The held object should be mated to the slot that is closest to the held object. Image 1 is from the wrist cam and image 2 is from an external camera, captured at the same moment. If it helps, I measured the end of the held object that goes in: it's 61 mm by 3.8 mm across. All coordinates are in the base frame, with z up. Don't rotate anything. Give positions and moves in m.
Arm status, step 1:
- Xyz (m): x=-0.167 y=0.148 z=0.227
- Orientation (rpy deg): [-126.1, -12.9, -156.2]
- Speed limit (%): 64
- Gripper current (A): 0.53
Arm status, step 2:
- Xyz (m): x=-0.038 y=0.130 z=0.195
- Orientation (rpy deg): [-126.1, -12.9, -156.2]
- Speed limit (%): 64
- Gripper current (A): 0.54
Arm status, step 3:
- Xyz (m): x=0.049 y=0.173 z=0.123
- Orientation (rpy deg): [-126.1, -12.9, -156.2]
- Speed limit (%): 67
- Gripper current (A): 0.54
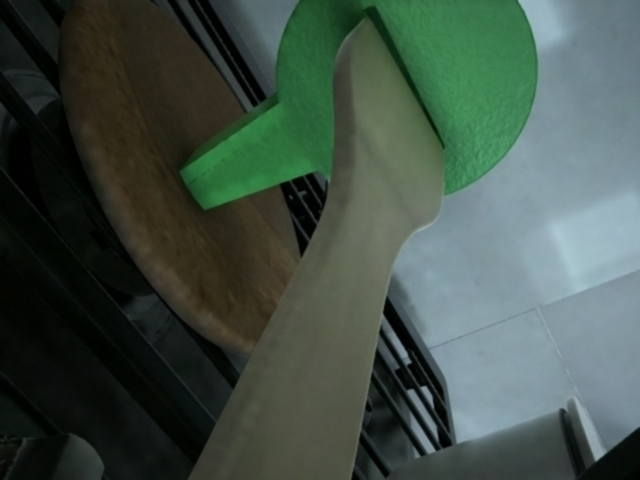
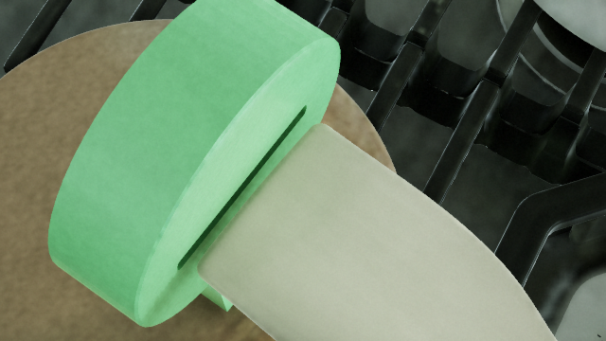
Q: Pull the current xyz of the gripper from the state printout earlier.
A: x=0.049 y=0.173 z=0.123
